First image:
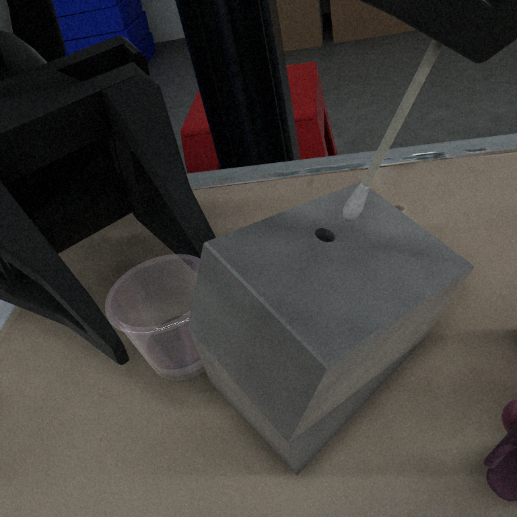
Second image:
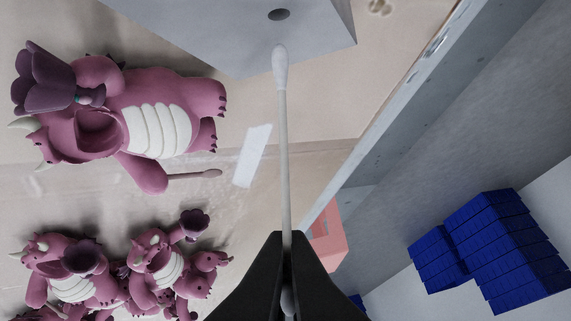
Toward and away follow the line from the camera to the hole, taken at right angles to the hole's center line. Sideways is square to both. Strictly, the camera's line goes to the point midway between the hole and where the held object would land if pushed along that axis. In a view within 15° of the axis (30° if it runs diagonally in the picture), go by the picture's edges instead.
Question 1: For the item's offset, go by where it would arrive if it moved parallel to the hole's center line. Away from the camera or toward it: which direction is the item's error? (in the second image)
Away from the camera.
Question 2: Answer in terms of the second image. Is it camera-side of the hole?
No.
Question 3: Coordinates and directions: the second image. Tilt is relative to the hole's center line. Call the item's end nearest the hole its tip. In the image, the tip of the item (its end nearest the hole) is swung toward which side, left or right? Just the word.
right
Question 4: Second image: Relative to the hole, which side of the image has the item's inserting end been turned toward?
Right
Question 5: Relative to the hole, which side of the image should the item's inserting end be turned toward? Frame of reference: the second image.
Left
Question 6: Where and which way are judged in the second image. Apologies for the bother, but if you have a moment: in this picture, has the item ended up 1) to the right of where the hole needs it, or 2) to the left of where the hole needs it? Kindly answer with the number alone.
2
